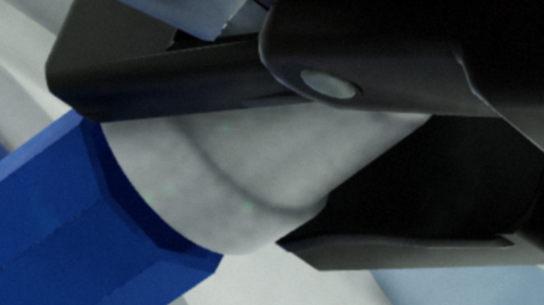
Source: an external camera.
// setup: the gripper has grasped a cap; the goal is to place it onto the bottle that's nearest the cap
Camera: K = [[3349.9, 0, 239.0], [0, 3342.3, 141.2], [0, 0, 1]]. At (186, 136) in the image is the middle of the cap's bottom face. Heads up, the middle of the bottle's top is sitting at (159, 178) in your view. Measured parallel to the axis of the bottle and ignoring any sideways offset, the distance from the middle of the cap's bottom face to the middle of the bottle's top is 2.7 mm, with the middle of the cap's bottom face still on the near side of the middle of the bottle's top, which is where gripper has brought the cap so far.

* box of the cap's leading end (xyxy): [88, 17, 281, 257]
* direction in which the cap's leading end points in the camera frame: [-0.72, 0.47, 0.52]
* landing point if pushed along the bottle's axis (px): (166, 150)
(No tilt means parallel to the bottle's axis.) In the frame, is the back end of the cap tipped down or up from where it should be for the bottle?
down
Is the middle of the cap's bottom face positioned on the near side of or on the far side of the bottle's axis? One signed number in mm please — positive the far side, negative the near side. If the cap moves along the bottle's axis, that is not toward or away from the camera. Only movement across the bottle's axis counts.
3.9
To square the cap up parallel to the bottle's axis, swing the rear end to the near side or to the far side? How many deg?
1° to the far side
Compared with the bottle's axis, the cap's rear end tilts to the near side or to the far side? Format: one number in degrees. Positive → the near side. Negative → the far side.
1
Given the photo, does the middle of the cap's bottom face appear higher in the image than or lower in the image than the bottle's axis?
higher
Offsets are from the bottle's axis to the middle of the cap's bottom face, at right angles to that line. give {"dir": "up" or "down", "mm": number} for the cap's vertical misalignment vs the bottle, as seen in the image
{"dir": "up", "mm": 1.8}
